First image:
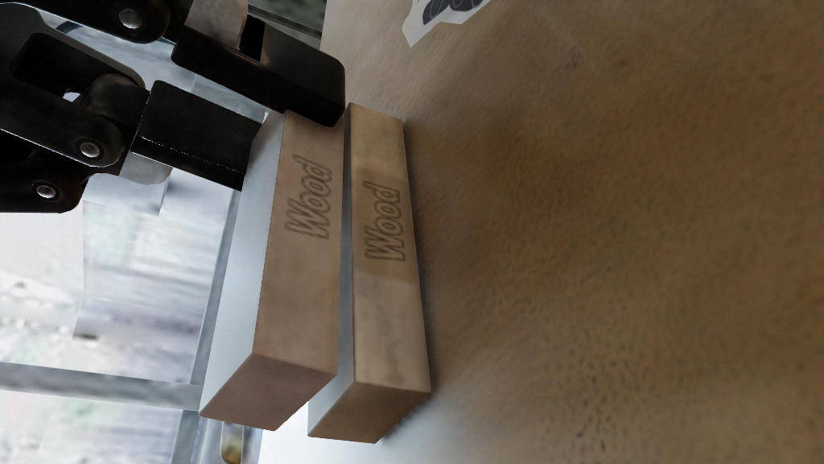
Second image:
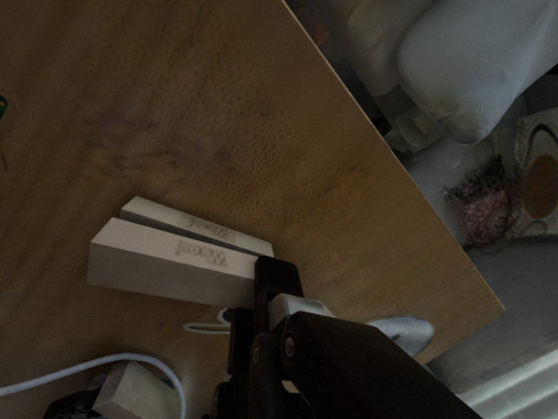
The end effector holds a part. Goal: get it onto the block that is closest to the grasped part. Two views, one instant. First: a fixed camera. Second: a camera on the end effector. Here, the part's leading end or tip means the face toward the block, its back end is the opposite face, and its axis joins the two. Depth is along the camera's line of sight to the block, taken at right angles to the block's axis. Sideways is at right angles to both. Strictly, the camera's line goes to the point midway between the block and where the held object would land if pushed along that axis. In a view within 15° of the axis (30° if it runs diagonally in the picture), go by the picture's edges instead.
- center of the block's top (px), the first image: (330, 248)
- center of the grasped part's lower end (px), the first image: (315, 244)
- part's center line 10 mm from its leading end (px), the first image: (272, 228)
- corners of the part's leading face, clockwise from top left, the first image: (345, 102), (338, 375), (274, 432), (301, 165)
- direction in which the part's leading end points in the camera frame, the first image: [0.83, 0.34, 0.45]
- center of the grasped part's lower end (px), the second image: (198, 259)
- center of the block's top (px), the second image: (198, 255)
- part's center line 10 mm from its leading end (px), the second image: (193, 276)
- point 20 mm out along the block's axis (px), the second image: (189, 285)
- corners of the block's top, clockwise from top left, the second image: (120, 207), (275, 257), (255, 290), (108, 252)
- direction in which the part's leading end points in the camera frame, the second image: [-0.12, -0.56, 0.82]
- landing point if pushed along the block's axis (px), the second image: (199, 255)
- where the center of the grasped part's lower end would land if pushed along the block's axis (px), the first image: (330, 247)

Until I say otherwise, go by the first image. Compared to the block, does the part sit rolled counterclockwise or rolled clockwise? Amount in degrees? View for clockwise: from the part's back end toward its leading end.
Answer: counterclockwise, 1.1°

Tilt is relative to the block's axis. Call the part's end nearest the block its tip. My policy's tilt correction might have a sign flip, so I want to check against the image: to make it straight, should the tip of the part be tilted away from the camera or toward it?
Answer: The tip should be tilted toward the camera.

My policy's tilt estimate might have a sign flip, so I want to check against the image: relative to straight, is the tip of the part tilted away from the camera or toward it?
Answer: The tip is tilted away from the camera.

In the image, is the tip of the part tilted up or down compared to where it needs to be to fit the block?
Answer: down
